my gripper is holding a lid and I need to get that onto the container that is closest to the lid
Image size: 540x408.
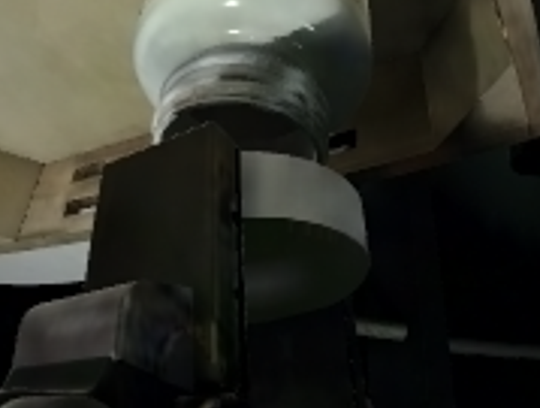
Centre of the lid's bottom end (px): (247,222)
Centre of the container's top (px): (237,158)
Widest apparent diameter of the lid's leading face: 228 px
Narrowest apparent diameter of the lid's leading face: 122 px
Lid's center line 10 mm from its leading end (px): (250,273)
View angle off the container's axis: 53°
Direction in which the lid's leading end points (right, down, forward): [-0.11, -0.68, 0.72]
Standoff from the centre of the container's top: 17.6 mm
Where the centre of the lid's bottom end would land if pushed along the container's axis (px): (256,144)
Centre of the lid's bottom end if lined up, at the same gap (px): (227,234)
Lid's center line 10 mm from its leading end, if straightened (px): (242,273)
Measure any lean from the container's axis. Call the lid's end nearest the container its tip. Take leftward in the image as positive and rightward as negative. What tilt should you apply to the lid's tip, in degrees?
-7°
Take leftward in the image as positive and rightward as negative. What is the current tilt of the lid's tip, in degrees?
7°
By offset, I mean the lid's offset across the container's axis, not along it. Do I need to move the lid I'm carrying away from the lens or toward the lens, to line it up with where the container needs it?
I need to move it away from the lens.
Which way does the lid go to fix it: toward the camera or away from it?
Away from the camera, 5.5 mm.
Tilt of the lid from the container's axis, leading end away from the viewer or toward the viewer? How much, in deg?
Away, 1°
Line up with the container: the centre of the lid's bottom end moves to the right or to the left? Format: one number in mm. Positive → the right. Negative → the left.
-3.4
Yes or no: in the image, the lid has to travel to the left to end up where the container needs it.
Yes
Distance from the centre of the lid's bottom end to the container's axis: 6.4 mm
